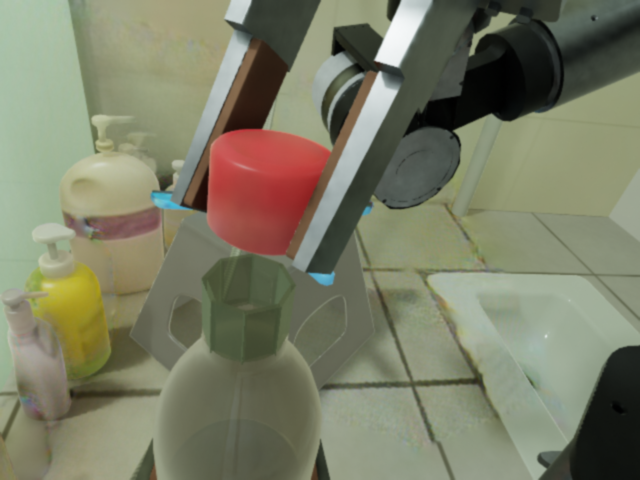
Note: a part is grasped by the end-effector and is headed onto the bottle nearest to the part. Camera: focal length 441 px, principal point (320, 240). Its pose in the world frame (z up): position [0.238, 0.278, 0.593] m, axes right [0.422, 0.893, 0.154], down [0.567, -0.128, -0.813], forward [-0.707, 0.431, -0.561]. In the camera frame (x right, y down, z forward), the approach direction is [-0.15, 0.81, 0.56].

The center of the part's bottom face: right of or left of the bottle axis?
Right
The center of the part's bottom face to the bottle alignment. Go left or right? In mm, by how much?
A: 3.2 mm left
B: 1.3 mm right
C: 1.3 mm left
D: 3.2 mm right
A
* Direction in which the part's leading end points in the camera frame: [-0.17, 0.85, 0.50]
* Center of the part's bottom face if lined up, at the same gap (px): (252, 237)
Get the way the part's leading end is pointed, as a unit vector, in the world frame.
[0.05, -0.05, -1.00]
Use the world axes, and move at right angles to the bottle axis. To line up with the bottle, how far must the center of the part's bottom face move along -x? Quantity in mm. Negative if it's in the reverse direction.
-3.9
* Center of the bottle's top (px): (249, 281)
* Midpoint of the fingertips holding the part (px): (251, 233)
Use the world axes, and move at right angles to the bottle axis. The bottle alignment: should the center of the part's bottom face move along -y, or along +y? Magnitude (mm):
5.0 mm -y
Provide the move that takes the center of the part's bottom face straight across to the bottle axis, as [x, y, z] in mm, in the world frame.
[3.9, -5.0, 0.0]
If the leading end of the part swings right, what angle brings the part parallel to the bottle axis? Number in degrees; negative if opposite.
1.4
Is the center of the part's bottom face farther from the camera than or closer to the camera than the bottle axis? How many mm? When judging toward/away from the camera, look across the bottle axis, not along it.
5.5 mm farther
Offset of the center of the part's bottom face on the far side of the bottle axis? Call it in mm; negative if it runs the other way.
5.5
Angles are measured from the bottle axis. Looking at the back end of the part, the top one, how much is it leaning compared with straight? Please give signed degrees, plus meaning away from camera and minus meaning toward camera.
+3.9°
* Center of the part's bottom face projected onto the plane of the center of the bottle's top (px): (261, 269)
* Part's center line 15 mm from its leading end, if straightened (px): (271, 178)
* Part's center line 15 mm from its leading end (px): (272, 176)
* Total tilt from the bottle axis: 4.1°
